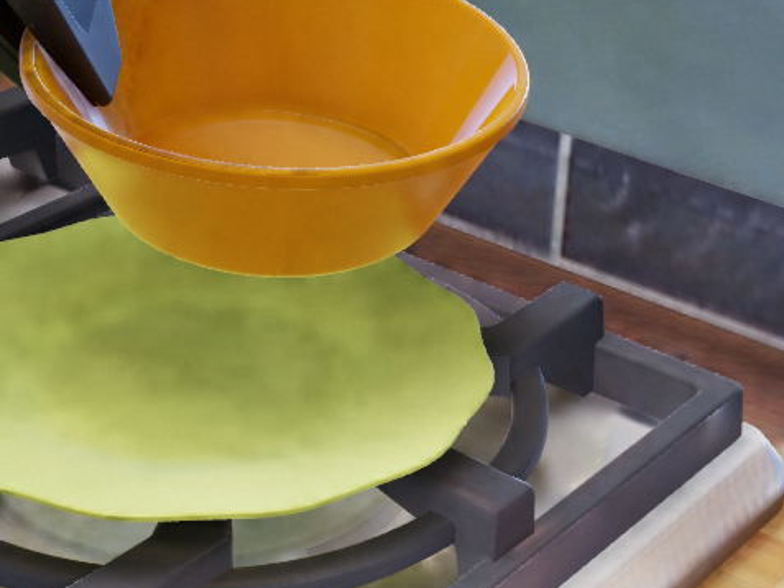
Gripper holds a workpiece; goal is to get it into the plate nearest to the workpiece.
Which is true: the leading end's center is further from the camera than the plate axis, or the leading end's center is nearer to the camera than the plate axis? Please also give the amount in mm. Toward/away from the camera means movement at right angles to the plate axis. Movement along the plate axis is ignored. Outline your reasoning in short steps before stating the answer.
Leading end at [273, 197], plate at [210, 346]
Gap along the axis ≈ 20.7 mm
Pushed straight in, it lands at [273, 307]
Its miss has a component of 37.4 px further from the camera
Scale that way ≈ 2.97 px/mm
Offset = 37.4 / 2.97 = 12.6 mm
=> Further, 12.6 mm
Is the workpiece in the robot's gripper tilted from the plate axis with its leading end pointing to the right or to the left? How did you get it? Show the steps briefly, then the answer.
Leading end at [273, 197]
20 mm back along its center line: [277, 87]
If it were straight, that would be at [273, 84]
The difference has a component of 4.5 px to the right
At about 6.38 px/mm, that's 4.5 / 6.38 = 0.7 mm
Its rear end leans asin(0.7 / 20) = 2° that way, so its leading end points to the left
=> Left
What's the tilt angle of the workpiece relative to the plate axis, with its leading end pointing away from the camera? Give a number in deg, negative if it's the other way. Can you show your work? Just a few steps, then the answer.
Leading end at [273, 197]
20 mm back along its center line: [277, 87]
If it were straight, that would be at [273, 84]
The difference has a component of 2.7 px nearer to the camera
At about 2.46 px/mm, that's 2.7 / 2.46 = 1.1 mm
Its rear end leans asin(1.1 / 20) = 3° that way, so its leading end points further from the camera
=> 3
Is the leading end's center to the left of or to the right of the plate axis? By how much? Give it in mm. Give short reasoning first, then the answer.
Leading end at [273, 197], plate at [210, 346]
Gap along the axis ≈ 20.7 mm
Pushed straight in, it lands at [273, 307]
Its miss has a component of 62.8 px to the right
Scale that way ≈ 6.15 px/mm
Offset = 62.8 / 6.15 = 10.2 mm
=> Right, 10.2 mm
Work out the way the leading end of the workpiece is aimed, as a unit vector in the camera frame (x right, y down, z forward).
[-0.12, 0.85, 0.51]
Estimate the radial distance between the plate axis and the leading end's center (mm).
16.2 mm
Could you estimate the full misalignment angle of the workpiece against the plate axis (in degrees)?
4°
